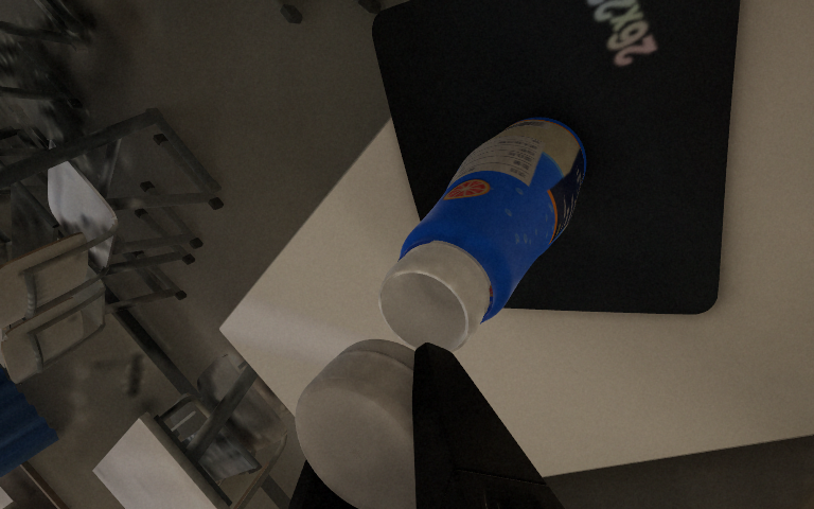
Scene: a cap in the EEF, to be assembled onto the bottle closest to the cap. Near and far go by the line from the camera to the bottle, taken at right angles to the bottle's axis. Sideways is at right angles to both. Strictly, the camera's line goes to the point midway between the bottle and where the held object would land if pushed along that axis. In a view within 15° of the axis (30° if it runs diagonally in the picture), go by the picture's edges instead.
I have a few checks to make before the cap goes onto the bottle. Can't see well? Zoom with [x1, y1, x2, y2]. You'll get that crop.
[260, 220, 540, 500]
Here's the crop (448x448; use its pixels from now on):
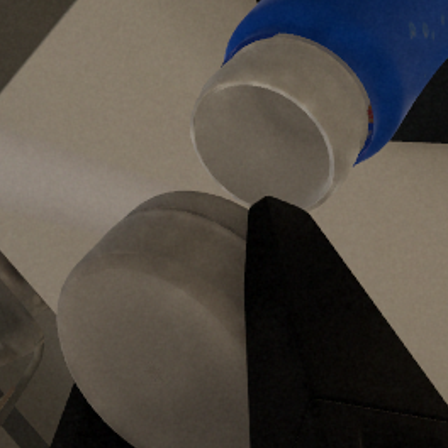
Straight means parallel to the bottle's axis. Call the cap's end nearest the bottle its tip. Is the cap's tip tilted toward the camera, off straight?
No.
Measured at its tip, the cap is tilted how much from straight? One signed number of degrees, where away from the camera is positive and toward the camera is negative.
+9°
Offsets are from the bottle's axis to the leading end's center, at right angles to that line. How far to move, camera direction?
13.4 mm toward the camera.
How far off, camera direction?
13.4 mm too far from the camera.
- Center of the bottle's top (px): (260, 148)
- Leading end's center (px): (214, 289)
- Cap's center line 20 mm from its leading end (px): (154, 370)
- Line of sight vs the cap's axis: 47°
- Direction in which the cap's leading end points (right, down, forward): [0.42, -0.28, 0.86]
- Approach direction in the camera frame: [0.45, -0.42, 0.79]
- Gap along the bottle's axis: 22.9 mm
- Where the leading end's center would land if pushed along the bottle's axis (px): (266, 210)
